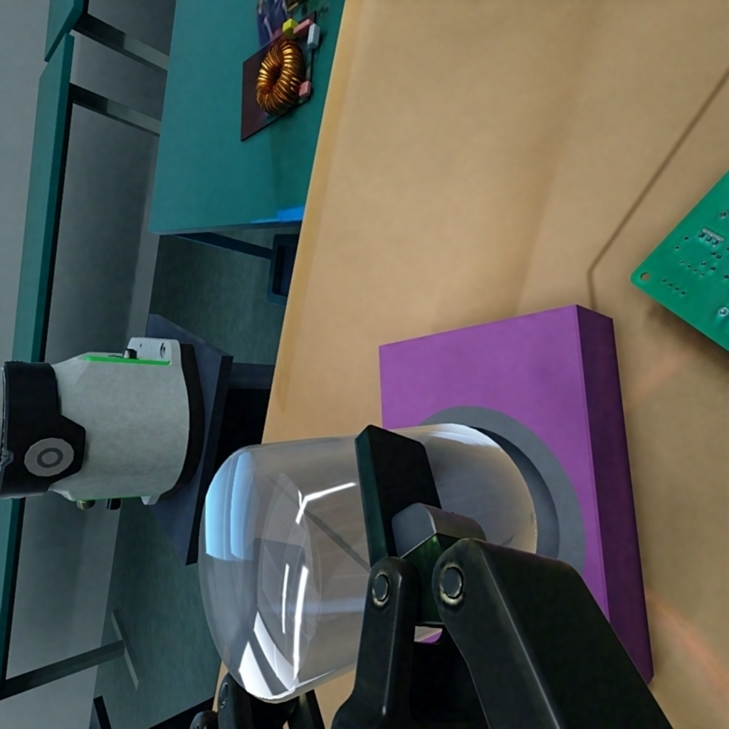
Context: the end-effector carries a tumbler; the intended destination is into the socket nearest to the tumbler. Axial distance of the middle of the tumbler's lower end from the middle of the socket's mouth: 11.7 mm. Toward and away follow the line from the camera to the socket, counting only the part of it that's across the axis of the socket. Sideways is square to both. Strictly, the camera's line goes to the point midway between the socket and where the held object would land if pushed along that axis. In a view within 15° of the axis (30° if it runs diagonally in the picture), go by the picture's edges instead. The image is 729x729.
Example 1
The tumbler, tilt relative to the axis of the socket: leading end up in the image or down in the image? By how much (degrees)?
1° down

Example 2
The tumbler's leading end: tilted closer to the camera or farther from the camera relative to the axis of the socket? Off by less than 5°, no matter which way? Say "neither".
neither

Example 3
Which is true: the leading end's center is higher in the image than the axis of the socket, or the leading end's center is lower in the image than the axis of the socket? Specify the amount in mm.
3.0 mm higher
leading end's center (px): (452, 512)
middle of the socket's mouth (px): (470, 514)
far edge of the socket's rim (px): (409, 533)
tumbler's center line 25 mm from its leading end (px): (412, 522)
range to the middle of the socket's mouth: 20.0 cm
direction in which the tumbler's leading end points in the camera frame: [0.72, 0.08, 0.69]
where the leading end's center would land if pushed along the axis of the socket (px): (468, 507)
